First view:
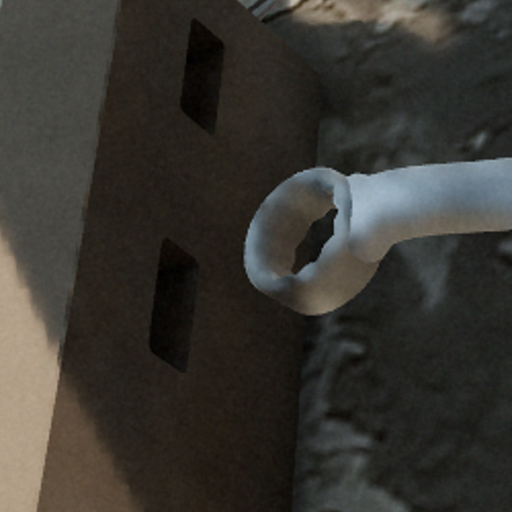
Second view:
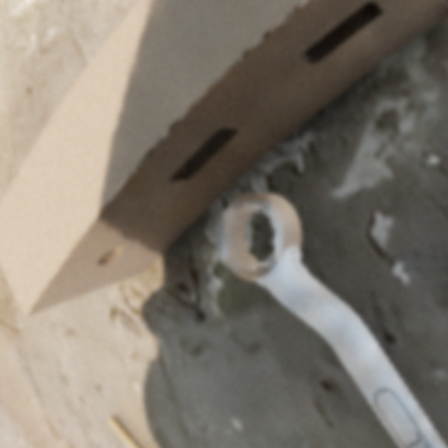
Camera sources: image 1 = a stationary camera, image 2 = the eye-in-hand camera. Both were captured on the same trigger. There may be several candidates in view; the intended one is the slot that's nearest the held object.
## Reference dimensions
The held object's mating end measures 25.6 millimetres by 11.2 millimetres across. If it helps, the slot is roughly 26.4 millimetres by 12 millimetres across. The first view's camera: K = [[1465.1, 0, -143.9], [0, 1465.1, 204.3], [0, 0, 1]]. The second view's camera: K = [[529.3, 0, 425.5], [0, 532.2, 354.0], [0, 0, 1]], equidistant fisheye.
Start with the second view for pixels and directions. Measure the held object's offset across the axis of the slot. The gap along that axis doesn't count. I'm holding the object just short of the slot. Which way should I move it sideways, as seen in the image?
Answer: Left.
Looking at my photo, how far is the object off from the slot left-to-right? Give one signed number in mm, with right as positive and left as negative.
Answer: +1.7 mm
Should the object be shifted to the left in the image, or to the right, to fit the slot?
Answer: It should be shifted to the left.
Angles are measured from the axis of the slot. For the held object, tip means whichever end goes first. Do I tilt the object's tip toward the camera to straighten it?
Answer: Yes.
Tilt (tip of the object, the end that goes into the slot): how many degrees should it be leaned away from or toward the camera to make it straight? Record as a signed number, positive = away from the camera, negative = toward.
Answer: -7°
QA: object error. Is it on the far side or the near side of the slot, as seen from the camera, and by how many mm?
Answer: Near side, 1.9 mm
